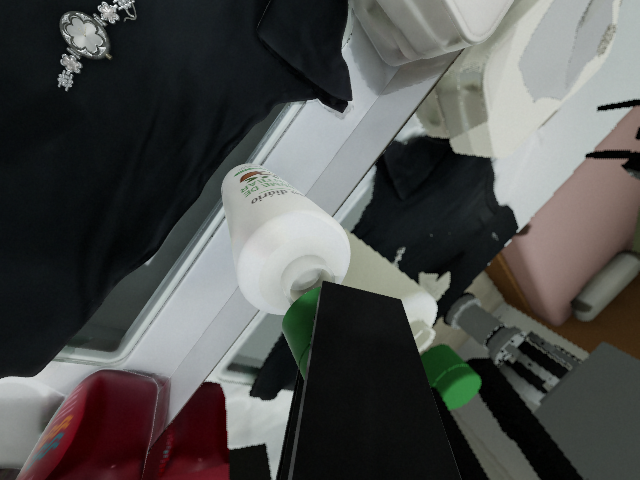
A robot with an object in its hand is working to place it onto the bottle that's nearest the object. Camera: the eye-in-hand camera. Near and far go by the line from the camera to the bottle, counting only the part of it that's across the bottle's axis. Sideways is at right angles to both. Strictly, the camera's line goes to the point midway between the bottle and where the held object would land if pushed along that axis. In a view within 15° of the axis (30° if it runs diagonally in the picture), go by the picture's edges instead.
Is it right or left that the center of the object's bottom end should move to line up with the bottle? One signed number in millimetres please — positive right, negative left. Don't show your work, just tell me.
4

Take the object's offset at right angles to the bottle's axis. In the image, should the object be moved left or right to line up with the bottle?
Right
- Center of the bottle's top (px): [311, 287]
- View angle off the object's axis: 56.7°
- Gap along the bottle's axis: 14 mm
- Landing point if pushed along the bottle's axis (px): [305, 292]

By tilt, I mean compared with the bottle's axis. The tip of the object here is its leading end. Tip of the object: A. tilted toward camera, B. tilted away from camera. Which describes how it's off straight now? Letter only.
A

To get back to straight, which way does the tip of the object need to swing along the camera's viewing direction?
Away from the camera

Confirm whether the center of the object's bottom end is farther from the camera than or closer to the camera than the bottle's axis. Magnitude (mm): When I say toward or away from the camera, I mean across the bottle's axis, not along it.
Farther, 1 mm
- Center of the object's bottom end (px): [316, 312]
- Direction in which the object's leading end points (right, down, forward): [-0.47, -0.50, 0.73]
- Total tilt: 8.3°
